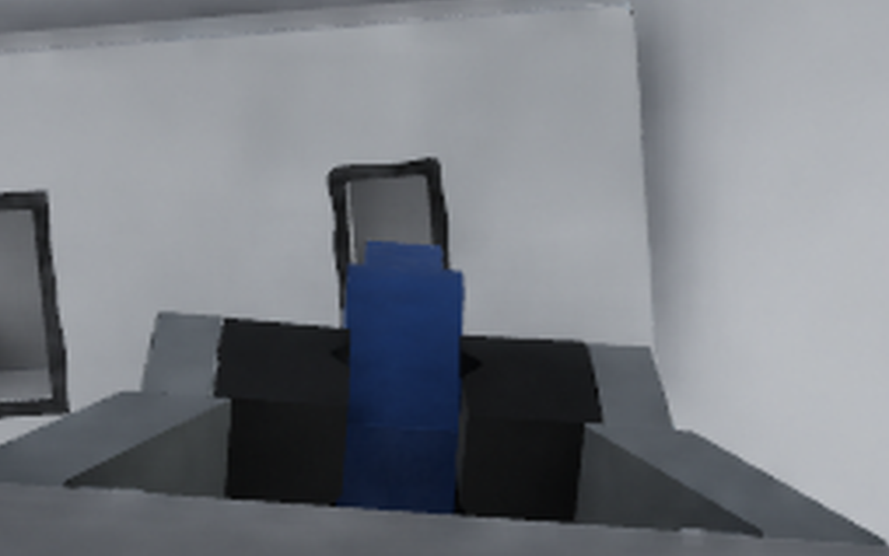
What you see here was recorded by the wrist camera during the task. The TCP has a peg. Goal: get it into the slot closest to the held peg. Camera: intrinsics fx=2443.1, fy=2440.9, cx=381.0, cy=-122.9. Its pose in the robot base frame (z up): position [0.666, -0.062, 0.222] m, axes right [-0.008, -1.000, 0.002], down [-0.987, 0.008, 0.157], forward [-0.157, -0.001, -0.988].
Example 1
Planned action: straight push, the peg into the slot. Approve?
No. Swing the peg's back end 3° towards the camera, pivoting on its leading end. Roll it 8° counterclockwise, as seen from its back end. Move the peg 2 mm away from the camera. Then guide it straight in.

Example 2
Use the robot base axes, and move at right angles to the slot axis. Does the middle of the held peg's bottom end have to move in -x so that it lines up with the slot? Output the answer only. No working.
Yes

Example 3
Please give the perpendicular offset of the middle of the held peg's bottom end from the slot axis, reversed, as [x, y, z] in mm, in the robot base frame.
[-1.6, 0.0, 0.0]

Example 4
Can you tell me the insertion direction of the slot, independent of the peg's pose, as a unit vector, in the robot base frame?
[0.00, 0.00, -1.00]

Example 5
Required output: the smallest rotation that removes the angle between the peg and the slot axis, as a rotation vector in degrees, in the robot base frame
[1, 4, 0]

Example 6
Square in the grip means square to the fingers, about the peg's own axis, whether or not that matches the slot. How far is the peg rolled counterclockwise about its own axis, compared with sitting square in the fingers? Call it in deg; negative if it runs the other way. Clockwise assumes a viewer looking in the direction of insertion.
+1

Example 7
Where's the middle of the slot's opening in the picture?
(394, 280)

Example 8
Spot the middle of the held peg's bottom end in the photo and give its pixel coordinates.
(396, 346)

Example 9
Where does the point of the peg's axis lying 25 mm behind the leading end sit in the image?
(396, 486)

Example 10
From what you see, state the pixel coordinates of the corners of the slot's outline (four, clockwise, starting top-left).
(344, 181), (428, 175), (442, 378), (360, 383)

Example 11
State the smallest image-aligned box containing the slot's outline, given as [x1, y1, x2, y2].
[344, 175, 442, 383]

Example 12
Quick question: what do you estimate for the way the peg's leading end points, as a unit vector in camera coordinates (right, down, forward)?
[0.01, -0.22, 0.98]

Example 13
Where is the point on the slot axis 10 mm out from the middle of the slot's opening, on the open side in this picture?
(394, 317)

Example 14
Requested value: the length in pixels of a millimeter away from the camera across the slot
10.6

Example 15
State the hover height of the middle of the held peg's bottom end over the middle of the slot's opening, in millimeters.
22 mm

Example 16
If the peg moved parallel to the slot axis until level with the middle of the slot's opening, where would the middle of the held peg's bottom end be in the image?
(394, 263)

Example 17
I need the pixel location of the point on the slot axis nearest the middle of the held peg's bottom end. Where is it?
(395, 364)
